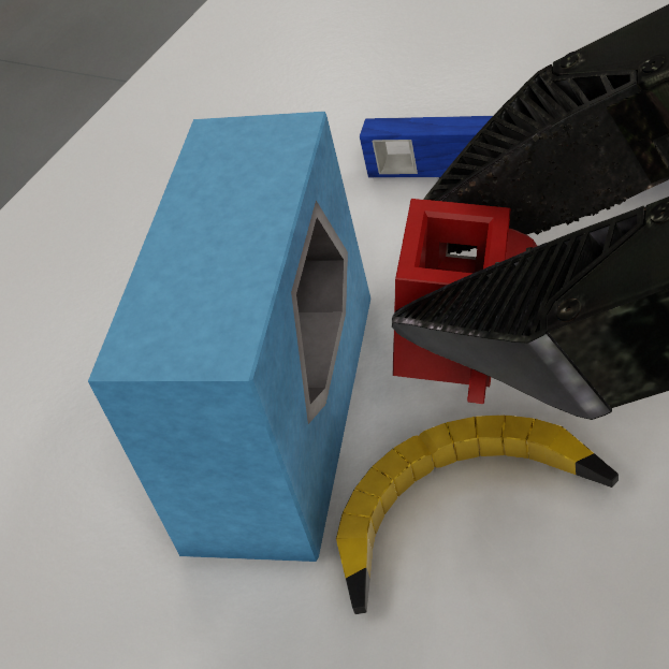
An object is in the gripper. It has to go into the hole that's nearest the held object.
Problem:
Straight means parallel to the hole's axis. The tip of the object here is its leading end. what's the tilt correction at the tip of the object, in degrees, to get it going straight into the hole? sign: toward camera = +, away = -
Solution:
-7°
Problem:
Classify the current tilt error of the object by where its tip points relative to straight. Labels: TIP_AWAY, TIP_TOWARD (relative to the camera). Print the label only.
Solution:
TIP_TOWARD
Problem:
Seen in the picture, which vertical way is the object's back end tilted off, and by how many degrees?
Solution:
Down, 7°
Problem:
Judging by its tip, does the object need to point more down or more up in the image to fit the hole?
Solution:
down
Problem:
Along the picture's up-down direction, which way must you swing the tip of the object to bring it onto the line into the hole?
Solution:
Downward
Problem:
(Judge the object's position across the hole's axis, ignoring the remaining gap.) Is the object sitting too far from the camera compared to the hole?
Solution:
No
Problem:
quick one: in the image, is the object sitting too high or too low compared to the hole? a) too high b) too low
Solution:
a
